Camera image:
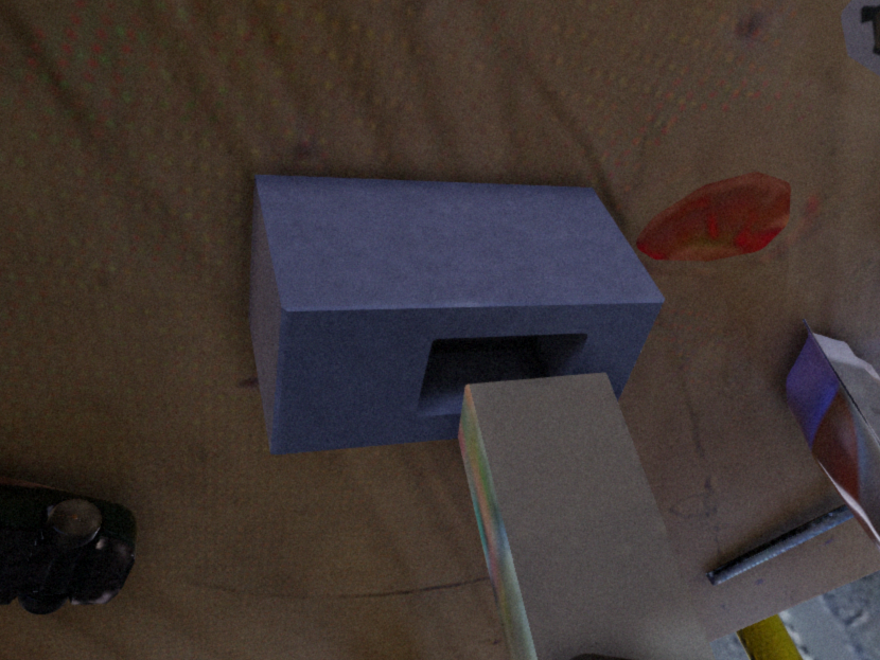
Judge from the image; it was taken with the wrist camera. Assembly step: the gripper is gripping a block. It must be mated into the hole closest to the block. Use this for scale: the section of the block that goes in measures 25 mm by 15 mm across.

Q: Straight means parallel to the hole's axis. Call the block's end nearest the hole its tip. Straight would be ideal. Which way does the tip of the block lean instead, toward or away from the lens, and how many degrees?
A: Toward the lens, 2°
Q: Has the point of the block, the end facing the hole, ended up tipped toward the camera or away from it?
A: Toward the camera
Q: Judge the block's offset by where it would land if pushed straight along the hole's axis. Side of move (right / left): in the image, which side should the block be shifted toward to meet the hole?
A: Left
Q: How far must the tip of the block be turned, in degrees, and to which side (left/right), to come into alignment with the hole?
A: 6 degrees, left
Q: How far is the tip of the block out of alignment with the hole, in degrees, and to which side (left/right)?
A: 6 degrees, right
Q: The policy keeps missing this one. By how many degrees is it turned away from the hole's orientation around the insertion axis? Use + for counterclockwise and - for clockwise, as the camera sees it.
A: 7°
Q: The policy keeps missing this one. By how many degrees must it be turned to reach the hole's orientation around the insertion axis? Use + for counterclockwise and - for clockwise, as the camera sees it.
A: -7°
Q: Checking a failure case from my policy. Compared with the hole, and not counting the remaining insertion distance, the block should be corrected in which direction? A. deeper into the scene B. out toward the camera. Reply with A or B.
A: B
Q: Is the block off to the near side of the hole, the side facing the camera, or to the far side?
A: far
